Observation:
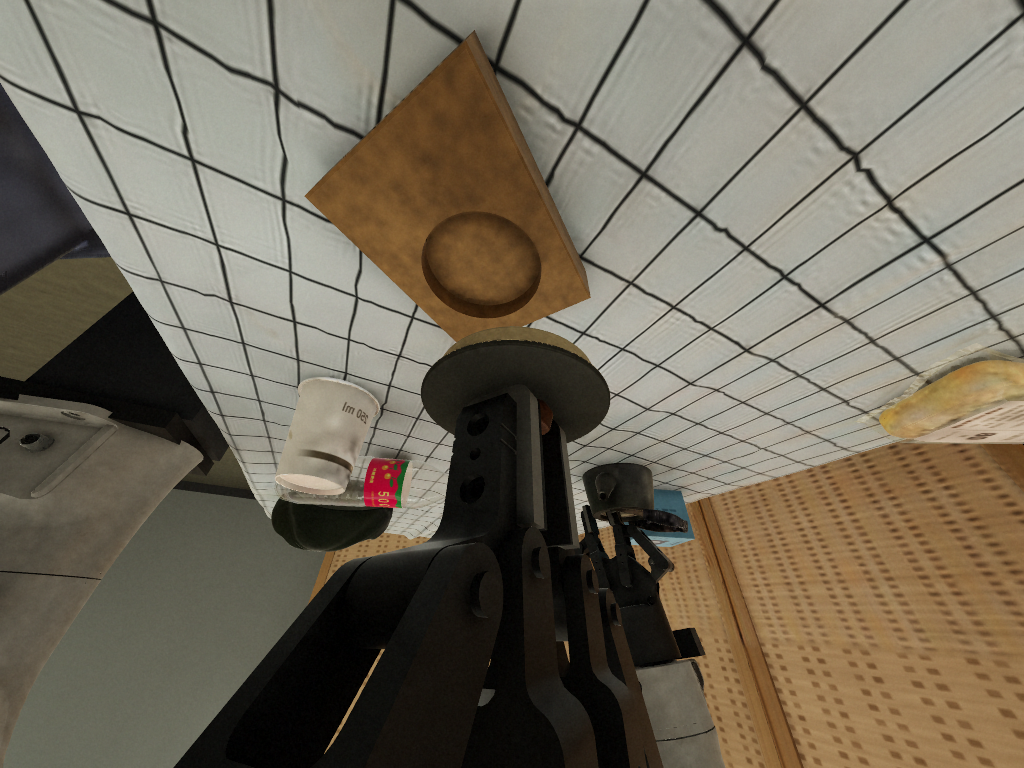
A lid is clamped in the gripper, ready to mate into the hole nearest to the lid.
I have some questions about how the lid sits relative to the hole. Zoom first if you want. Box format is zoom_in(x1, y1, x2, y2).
zoom_in(280, 180, 650, 550)
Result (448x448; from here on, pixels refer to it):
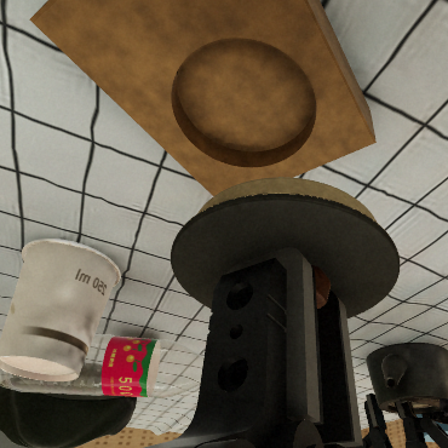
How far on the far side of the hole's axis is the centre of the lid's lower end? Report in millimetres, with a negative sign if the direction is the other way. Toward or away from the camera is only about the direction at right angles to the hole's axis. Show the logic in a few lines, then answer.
Leading end at (285, 245), hole at (244, 112)
Gap along the axis ≈ 77.3 mm
Pushed straight in, it lands at (290, 93)
Its miss has a component of 24.8 px towards the camera
Scale that way ≈ 2.15 px/mm
Offset = 24.8 / 2.15 = 11.5 mm
Final answer: -11.5
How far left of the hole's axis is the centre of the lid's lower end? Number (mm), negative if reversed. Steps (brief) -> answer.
Leading end at (285, 245), hole at (244, 112)
Gap along the axis ≈ 77.3 mm
Pushed straight in, it lands at (290, 93)
Its miss has a component of 43.9 px right
Scale that way ≈ 2.4 px/mm
Offset = 43.9 / 2.4 = 18.3 mm
Final answer: -18.3
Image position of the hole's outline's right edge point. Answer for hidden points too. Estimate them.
(315, 121)
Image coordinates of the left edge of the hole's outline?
(171, 103)
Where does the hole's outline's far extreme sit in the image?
(242, 167)
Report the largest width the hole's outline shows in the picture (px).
148 px
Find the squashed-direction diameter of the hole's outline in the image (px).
126 px
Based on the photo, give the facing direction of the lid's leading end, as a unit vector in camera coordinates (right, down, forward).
[0.05, -0.79, 0.61]
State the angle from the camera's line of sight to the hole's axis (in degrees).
35 degrees
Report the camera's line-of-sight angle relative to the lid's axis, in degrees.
52 degrees
